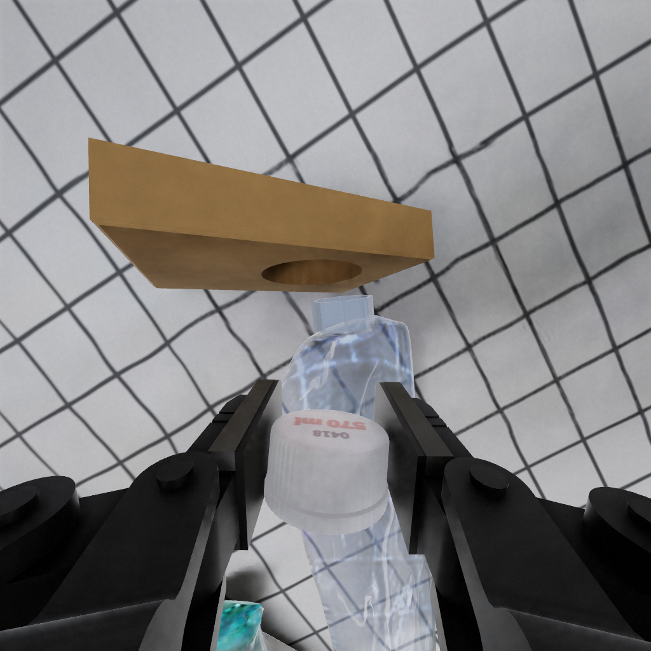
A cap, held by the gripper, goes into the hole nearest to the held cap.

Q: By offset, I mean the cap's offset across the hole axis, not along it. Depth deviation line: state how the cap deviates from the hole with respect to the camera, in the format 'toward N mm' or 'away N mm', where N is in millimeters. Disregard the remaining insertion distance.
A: toward 12.3 mm
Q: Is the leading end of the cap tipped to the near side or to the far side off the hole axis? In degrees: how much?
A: 0.8 degrees to the near side
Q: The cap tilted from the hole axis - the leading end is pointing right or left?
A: Right
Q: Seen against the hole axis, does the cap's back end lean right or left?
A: Left
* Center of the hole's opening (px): (312, 274)
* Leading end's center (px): (330, 425)
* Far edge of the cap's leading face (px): (328, 408)
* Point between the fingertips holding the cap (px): (328, 418)
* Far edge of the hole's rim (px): (313, 284)
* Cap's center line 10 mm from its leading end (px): (327, 463)
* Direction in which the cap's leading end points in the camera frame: [0.08, -1.00, 0.03]
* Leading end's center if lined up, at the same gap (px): (319, 412)
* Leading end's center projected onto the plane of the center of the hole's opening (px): (321, 263)
